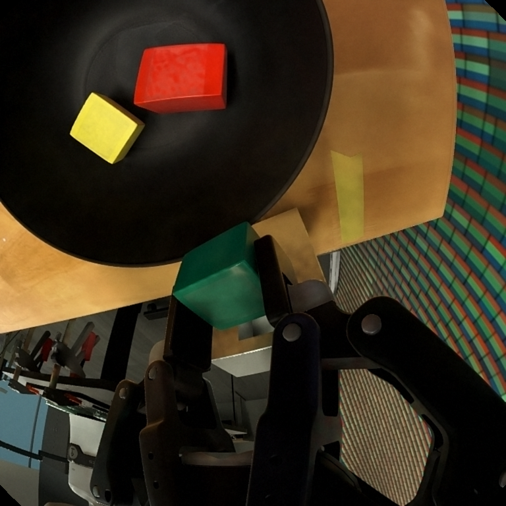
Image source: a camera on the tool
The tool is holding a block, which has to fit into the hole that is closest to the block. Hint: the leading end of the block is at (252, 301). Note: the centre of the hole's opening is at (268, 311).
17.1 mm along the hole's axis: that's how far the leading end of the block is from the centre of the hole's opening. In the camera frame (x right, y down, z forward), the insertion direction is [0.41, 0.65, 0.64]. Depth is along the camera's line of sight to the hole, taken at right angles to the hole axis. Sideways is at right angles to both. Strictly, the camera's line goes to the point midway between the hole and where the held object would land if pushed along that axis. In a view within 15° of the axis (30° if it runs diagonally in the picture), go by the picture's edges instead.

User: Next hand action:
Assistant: Tilt the block's tail end 3.5 deg to the right and 5.7 deg toward the viewer, pivoting on its leading end. Move the block 3.0 mm to the right and 2.4 mm away from the viewer. Then slide it straight in.
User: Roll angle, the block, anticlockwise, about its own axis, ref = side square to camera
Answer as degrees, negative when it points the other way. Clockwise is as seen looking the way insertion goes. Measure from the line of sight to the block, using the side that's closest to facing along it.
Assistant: -30.2
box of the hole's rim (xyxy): [236, 282, 306, 340]
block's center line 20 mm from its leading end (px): (229, 276)
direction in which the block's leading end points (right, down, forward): [0.50, 0.66, 0.56]
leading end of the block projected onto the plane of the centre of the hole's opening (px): (266, 317)
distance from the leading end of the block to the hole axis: 3.9 mm
